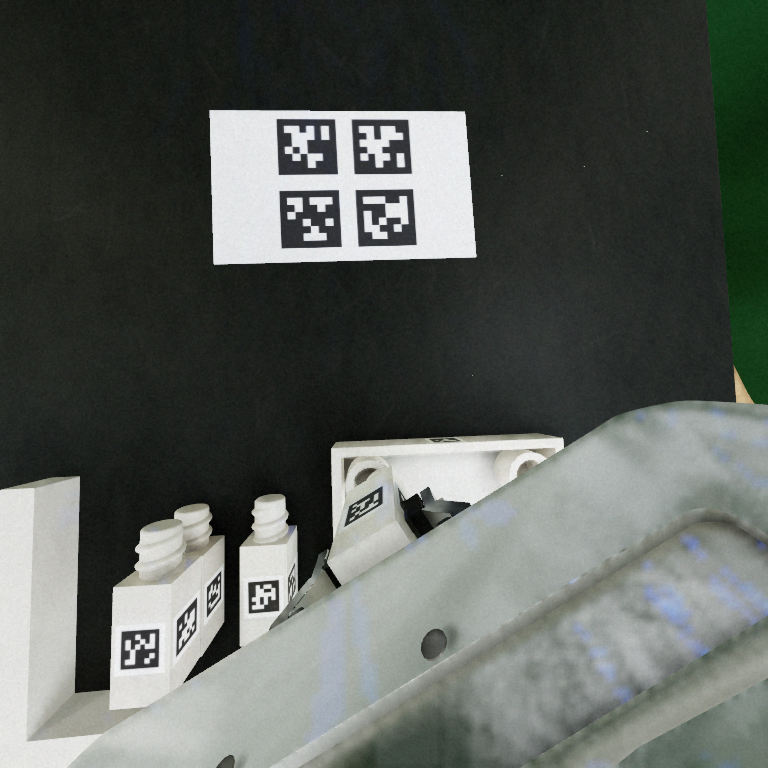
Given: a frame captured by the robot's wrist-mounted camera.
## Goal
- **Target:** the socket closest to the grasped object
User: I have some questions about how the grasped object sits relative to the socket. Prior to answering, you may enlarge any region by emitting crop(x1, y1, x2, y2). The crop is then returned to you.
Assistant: crop(300, 430, 430, 560)
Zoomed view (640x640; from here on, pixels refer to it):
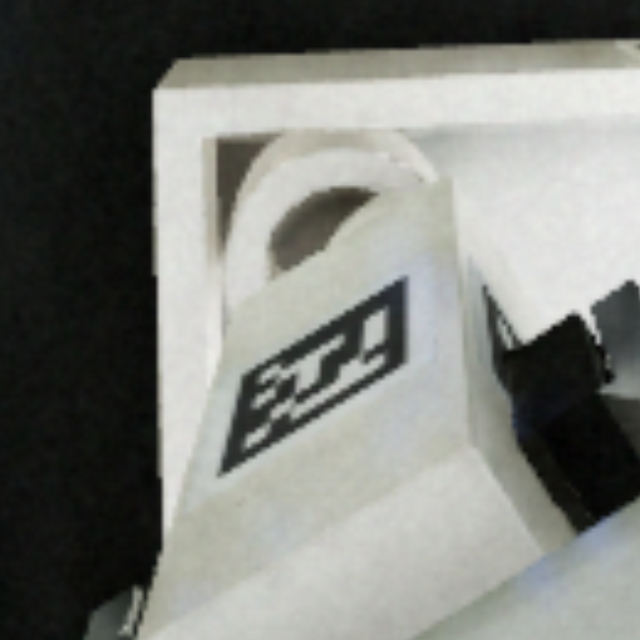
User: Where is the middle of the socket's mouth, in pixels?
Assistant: (351, 270)
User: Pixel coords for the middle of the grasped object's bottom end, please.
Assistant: (409, 260)
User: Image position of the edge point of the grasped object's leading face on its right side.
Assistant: (483, 251)
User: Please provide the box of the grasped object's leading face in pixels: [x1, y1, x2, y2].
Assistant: [334, 187, 483, 333]
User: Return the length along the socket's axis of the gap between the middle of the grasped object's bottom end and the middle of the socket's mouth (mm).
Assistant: 2.7 mm
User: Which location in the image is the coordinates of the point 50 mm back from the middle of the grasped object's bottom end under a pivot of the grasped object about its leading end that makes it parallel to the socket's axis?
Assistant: (438, 398)
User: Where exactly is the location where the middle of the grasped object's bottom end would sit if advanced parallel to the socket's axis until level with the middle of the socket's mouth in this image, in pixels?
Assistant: (407, 255)
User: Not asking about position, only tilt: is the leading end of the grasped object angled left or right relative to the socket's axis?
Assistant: right
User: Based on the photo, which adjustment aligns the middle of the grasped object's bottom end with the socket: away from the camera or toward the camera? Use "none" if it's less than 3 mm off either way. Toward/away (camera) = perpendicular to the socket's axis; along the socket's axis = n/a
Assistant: none
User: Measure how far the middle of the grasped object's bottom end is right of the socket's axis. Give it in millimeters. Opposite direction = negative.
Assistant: 7.9
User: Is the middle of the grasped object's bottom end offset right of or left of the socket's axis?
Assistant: right
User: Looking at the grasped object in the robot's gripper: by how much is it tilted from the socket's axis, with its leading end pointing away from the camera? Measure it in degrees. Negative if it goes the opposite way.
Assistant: -5.7
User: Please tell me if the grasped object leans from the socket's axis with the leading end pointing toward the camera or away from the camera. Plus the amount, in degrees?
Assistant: toward, 5.7°
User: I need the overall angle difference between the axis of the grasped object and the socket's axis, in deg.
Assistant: 7.1°
